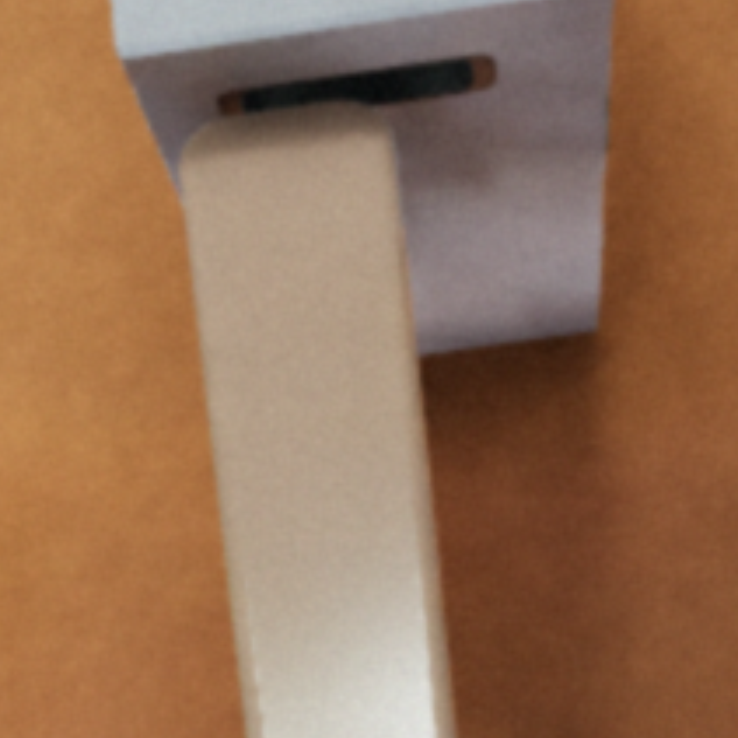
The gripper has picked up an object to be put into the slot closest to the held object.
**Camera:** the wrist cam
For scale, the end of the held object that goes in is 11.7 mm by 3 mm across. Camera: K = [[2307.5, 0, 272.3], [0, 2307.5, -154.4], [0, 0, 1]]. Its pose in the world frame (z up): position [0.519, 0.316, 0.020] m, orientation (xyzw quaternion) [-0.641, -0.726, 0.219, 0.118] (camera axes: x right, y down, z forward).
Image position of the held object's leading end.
(283, 120)

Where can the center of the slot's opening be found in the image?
(357, 90)

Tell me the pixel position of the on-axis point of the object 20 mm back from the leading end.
(316, 420)

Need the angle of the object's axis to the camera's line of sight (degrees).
47°

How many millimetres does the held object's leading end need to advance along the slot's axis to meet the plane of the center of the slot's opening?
2.0 mm

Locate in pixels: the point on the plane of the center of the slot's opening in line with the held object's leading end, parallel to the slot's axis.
(279, 87)

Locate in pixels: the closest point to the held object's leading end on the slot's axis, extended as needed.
(362, 123)

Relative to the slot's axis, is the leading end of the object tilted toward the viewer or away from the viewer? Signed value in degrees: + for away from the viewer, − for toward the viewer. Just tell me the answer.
+21

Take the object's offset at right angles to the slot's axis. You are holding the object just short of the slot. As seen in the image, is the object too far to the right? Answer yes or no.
No

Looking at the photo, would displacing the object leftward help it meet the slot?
No

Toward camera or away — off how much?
2.0 mm toward the camera.

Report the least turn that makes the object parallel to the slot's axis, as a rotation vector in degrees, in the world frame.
[-6, 21, -1]

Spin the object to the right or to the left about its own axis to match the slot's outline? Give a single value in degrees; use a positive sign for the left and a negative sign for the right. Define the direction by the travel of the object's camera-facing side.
0

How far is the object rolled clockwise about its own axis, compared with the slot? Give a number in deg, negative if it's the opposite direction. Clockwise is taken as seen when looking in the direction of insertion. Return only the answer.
0

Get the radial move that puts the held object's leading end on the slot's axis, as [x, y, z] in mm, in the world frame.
[-1.1, 4.1, -2.1]

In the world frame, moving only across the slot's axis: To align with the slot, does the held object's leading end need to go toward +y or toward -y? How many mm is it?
+y, 4.1 mm

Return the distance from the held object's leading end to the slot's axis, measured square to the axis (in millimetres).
4.7 mm
